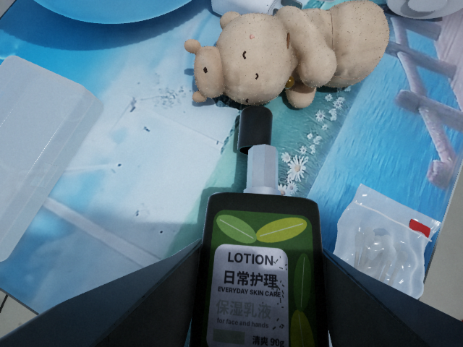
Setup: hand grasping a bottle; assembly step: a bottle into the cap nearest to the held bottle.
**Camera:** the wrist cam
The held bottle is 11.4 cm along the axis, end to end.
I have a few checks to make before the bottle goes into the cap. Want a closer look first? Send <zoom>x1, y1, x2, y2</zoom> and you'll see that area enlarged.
<zoom>210, 110, 370, 270</zoom>
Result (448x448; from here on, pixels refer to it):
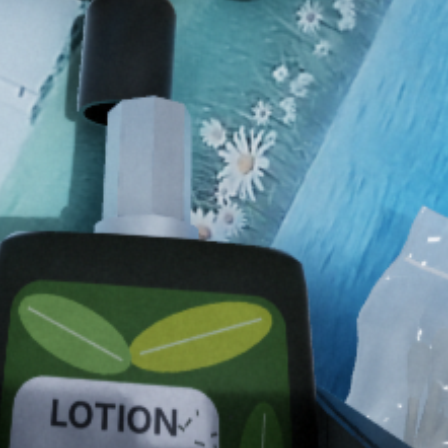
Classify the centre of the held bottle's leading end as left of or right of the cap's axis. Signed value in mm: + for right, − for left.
5.5
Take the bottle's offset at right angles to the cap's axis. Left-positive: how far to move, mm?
5.5 mm
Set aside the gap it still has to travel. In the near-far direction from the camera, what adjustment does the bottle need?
Move it farther from the camera.
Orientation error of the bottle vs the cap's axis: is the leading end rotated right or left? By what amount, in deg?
Left, 1.4°
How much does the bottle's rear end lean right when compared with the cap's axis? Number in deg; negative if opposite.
1.4
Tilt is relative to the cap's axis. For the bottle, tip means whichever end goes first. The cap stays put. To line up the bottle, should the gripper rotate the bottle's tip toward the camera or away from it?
Rotate the tip 7.6° toward the camera.
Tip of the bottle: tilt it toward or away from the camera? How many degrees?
Toward, 7.6°
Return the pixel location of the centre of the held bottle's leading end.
(149, 115)
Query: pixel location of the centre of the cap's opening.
(123, 115)
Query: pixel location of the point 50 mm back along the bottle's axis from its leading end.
(141, 374)
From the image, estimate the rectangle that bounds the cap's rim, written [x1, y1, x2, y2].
[83, 102, 163, 128]
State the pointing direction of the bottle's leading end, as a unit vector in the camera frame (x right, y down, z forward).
[0.08, -0.94, 0.33]
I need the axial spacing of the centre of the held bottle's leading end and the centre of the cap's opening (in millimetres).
4.0 mm
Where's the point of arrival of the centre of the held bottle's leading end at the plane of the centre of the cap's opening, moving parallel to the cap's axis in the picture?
(150, 96)
